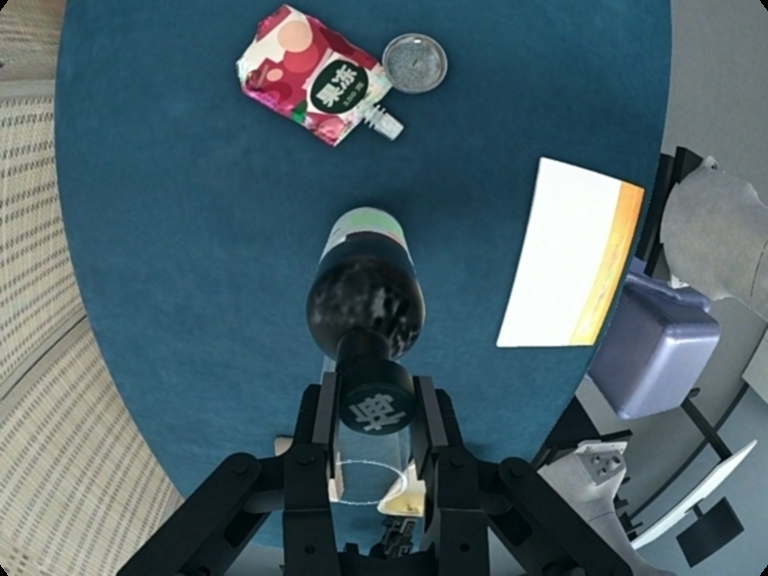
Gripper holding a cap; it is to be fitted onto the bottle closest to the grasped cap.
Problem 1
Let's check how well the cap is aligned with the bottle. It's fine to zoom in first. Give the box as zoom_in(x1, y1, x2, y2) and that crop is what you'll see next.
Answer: zoom_in(310, 320, 460, 470)
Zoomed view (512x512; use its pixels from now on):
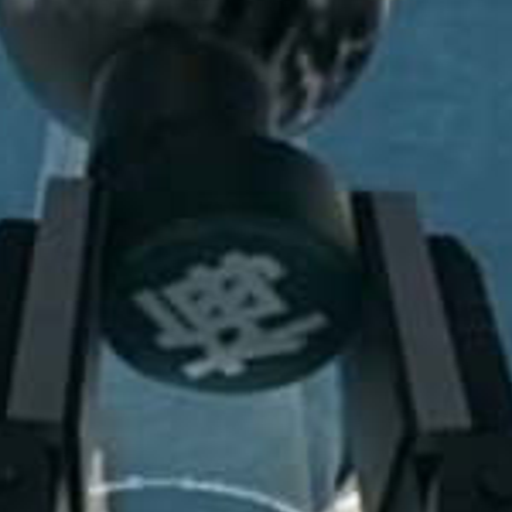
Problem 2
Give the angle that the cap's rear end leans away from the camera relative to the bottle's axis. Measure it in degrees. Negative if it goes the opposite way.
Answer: -2
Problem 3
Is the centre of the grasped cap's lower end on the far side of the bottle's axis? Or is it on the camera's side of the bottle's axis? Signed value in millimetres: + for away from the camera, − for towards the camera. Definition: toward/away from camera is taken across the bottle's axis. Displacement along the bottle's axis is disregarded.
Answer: 1
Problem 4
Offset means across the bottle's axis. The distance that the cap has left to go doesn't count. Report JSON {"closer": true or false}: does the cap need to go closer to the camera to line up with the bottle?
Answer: {"closer": true}
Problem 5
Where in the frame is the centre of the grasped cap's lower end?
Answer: (226, 227)
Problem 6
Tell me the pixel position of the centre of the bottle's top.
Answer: (182, 191)
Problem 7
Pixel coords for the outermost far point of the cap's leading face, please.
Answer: (225, 312)
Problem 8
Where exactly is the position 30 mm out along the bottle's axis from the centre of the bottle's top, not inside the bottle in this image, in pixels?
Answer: (180, 384)
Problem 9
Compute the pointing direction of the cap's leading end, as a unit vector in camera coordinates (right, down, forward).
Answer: [-0.04, -0.43, 0.90]
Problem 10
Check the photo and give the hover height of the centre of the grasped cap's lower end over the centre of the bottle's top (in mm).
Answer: 5
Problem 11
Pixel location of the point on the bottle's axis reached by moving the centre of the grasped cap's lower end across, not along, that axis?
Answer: (182, 219)
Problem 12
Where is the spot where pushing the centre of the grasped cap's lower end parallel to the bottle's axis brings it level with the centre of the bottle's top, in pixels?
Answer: (225, 199)
